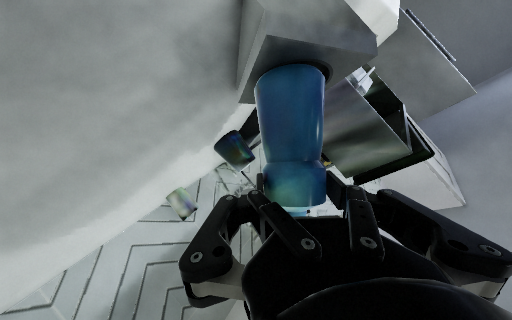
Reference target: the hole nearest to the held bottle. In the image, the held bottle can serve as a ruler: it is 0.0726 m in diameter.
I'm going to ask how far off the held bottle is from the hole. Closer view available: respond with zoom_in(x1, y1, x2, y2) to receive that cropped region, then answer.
zoom_in(180, 0, 410, 230)
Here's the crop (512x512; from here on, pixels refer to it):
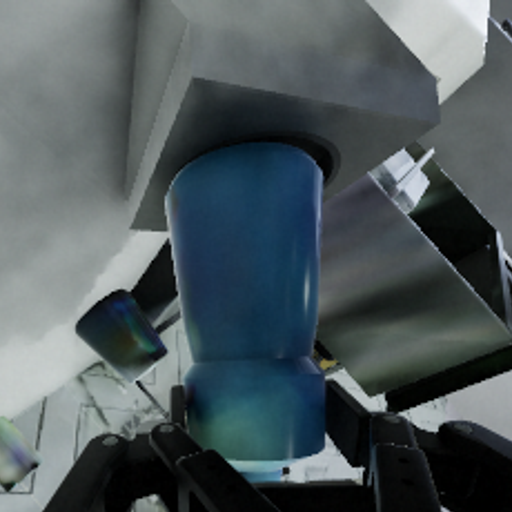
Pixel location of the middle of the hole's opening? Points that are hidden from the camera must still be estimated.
[251, 185]
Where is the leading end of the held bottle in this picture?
[240, 186]
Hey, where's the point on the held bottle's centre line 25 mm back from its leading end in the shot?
[243, 238]
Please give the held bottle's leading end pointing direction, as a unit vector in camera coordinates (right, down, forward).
[-0.05, -1.00, 0.03]
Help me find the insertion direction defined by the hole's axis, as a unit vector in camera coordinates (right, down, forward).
[-0.06, -1.00, 0.04]
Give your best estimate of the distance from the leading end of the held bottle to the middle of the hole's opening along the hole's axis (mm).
2.1
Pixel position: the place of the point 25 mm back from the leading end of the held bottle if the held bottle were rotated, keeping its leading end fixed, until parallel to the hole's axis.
[243, 238]
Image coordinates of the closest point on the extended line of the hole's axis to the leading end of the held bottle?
[251, 190]
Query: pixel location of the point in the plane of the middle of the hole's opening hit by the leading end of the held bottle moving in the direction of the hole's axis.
[239, 182]
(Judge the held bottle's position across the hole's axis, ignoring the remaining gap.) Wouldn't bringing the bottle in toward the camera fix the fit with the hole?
No
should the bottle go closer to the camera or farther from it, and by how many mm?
farther from the camera, 5.3 mm
